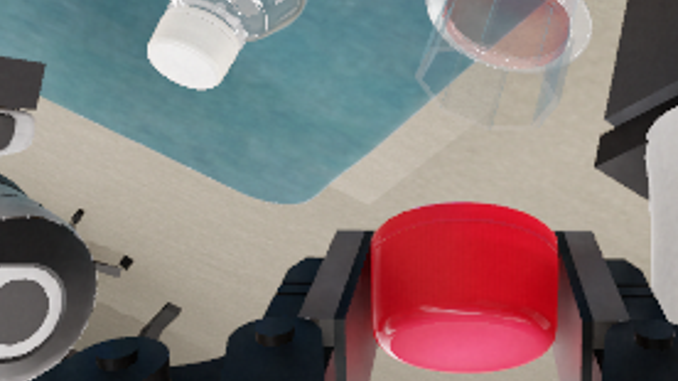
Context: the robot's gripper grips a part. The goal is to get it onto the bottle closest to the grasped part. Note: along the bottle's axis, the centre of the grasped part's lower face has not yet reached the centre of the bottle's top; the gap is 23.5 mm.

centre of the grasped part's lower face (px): [464, 244]
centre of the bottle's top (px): [486, 89]
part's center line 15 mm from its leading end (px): [464, 330]
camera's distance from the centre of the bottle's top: 15.5 cm
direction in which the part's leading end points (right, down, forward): [0.02, -0.78, 0.63]
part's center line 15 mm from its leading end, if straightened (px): [440, 327]
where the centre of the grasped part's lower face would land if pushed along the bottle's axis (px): [496, 132]
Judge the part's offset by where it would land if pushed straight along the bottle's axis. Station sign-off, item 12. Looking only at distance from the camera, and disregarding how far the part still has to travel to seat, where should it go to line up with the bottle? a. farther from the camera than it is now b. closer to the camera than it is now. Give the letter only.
b
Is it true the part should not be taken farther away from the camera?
Yes
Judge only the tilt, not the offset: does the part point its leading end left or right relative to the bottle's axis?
left
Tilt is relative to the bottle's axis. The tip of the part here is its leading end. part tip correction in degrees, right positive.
15
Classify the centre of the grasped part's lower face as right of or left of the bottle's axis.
right
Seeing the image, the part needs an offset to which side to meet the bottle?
The left
